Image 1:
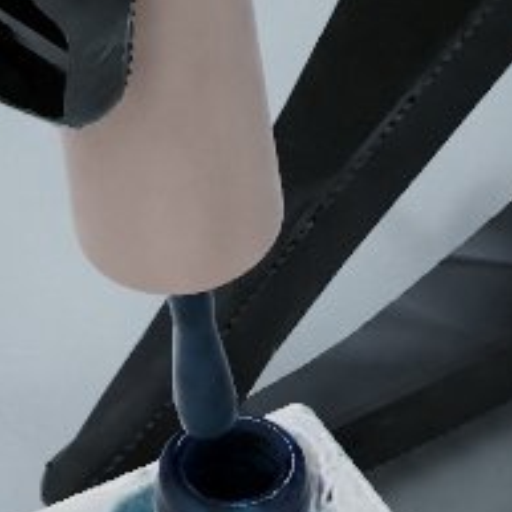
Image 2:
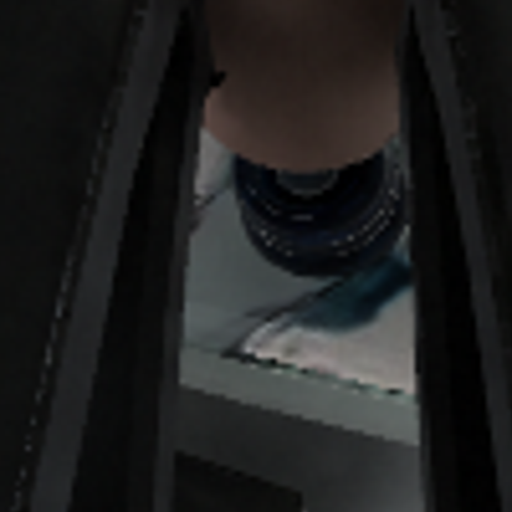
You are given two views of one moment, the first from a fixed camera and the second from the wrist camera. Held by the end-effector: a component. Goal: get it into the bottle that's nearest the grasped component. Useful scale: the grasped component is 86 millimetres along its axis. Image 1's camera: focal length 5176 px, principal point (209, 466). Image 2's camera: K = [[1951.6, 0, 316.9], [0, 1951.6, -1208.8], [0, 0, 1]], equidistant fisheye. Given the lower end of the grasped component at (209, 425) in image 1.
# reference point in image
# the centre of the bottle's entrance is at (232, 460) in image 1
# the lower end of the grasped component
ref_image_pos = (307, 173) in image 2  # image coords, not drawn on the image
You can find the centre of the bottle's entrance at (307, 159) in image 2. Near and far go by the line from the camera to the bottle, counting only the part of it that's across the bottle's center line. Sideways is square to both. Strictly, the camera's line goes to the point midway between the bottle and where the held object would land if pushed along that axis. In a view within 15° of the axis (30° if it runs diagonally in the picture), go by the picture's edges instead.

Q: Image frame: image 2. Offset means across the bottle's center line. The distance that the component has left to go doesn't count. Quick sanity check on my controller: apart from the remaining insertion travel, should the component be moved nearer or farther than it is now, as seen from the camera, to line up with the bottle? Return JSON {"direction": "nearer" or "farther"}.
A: {"direction": "farther"}
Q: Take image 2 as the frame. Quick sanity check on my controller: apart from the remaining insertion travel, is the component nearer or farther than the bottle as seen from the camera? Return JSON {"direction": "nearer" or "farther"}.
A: {"direction": "nearer"}
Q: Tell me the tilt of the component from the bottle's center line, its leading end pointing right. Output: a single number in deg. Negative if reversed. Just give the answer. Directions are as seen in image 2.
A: -6
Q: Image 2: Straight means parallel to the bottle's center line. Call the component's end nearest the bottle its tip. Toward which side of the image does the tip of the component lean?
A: Left
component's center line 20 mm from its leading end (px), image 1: (185, 259)
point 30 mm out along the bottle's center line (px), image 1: (225, 183)
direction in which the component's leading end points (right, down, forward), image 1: [0.09, 0.61, 0.79]
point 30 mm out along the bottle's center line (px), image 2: (250, 23)
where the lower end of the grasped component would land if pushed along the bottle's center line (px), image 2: (311, 183)
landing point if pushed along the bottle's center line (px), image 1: (210, 449)
